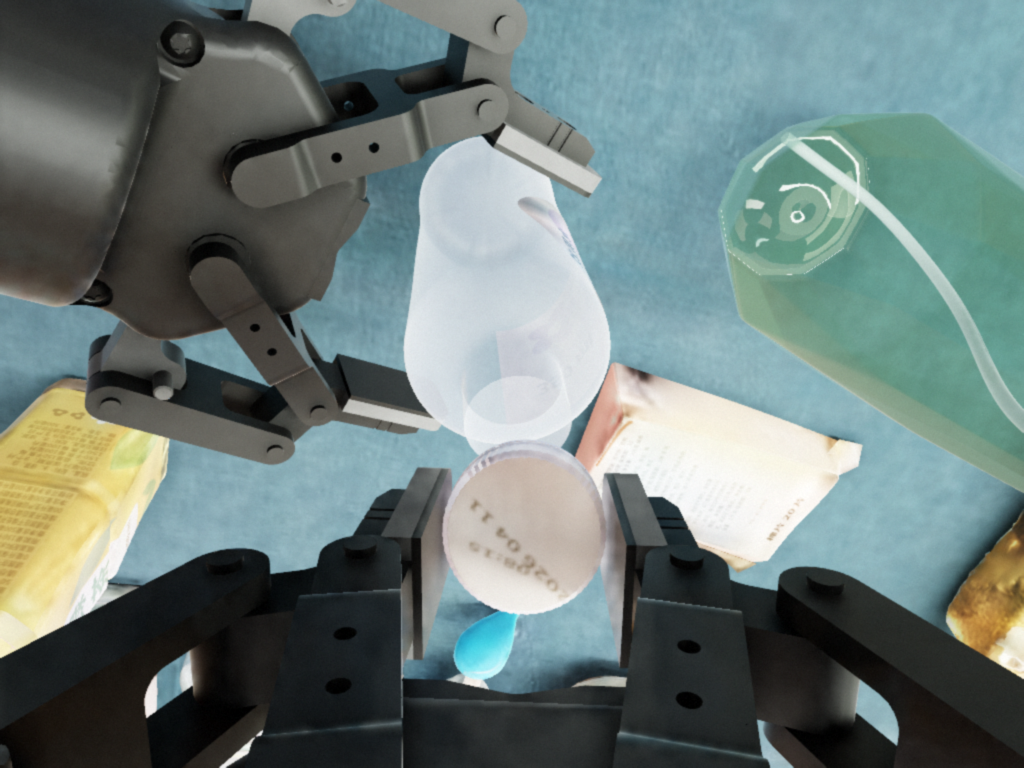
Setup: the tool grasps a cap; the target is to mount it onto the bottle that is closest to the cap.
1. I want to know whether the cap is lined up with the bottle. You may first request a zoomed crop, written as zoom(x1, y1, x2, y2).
zoom(350, 290, 700, 640)
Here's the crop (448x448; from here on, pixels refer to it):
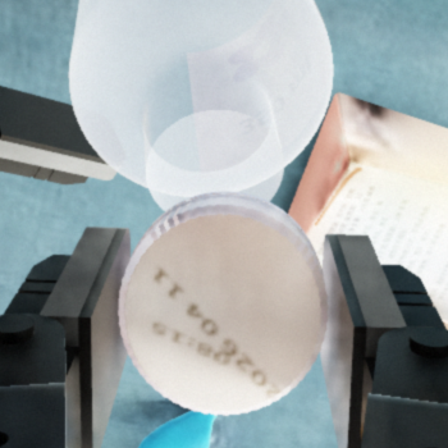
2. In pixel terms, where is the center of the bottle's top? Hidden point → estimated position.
(215, 170)
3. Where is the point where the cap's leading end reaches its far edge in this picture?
(239, 385)
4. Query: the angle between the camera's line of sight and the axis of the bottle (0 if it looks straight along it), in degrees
33°
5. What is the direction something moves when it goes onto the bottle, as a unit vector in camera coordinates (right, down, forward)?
[-0.09, -0.49, 0.87]
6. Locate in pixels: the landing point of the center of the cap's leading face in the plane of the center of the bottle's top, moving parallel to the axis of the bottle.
(214, 224)
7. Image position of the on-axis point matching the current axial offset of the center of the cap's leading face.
(226, 231)
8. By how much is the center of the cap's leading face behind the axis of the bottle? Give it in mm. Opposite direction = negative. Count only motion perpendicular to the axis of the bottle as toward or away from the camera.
12
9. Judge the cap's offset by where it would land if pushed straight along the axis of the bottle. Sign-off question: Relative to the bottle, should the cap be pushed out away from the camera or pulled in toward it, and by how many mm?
In toward the camera, 12 mm
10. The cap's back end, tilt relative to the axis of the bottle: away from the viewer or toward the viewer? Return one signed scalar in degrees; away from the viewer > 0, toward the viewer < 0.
-31
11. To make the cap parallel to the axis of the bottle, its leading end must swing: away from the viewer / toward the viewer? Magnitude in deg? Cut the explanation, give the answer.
Toward, 31°
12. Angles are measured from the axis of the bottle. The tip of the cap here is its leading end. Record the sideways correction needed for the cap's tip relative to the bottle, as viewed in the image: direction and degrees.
Left, 2°
